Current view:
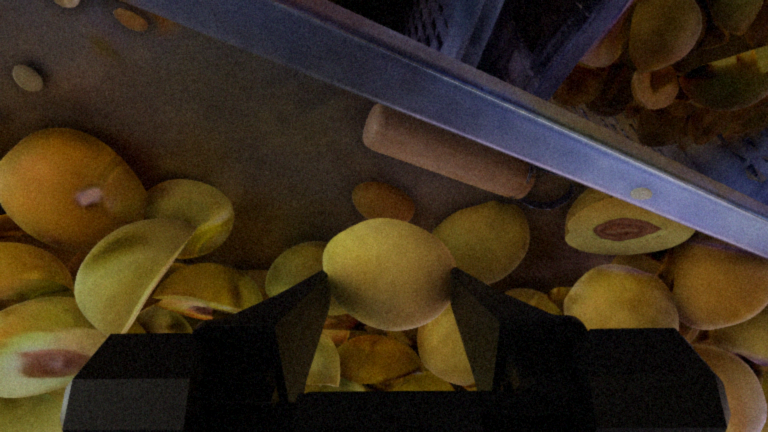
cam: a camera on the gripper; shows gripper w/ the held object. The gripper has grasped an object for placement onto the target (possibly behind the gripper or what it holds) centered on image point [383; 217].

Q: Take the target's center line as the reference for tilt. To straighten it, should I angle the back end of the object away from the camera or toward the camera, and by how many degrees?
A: Away from the camera, 10.7 degrees

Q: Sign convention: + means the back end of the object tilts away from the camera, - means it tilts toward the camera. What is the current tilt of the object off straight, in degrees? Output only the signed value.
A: -10.7

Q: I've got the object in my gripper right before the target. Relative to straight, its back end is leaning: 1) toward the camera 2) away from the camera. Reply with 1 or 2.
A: 1

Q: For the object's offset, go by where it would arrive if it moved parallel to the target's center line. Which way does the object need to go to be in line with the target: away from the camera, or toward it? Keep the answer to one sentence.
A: It needs to go away from the camera.

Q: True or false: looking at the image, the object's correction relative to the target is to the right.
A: False

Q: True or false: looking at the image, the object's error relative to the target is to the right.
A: True

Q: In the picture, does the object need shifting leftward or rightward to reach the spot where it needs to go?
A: It needs shifting leftward.
